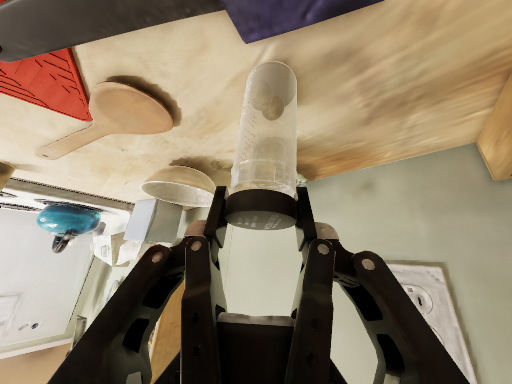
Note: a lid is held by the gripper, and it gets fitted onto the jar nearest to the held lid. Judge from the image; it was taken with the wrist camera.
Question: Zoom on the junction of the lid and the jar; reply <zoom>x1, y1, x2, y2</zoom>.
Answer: <zoom>190, 140, 310, 260</zoom>
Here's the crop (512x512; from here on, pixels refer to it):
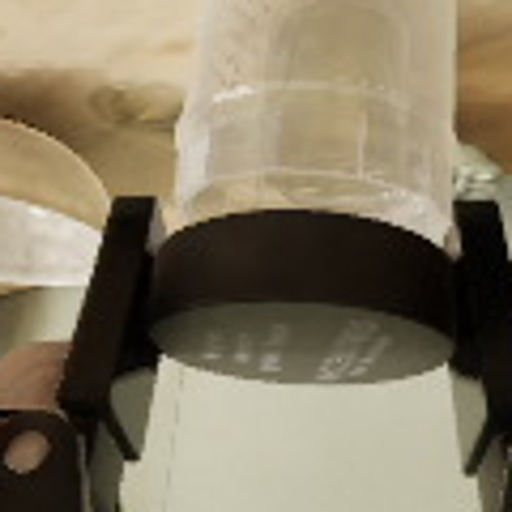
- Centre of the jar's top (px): x=309, y=226
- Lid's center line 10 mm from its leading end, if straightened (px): x=300, y=332
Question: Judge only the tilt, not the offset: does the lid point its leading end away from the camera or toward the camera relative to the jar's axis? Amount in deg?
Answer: Away, 5°
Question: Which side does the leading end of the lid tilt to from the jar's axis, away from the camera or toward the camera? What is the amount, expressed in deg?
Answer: Away, 5°
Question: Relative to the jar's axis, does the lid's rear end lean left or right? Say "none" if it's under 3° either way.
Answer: none
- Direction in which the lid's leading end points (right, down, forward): [0.06, -0.90, 0.43]
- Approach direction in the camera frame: [0.07, -0.94, 0.34]
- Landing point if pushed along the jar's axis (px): x=305, y=242
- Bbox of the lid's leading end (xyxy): [154, 207, 454, 320]
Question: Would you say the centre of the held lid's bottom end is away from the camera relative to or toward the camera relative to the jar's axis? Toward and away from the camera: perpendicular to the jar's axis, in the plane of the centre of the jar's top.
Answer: Away
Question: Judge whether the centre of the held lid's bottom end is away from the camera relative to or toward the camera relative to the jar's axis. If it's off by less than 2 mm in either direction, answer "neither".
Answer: Away
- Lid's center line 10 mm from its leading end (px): x=301, y=331
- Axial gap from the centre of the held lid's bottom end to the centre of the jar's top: 5.7 mm
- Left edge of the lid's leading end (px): x=156, y=267
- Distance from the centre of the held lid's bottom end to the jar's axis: 8.3 mm
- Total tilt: 5°
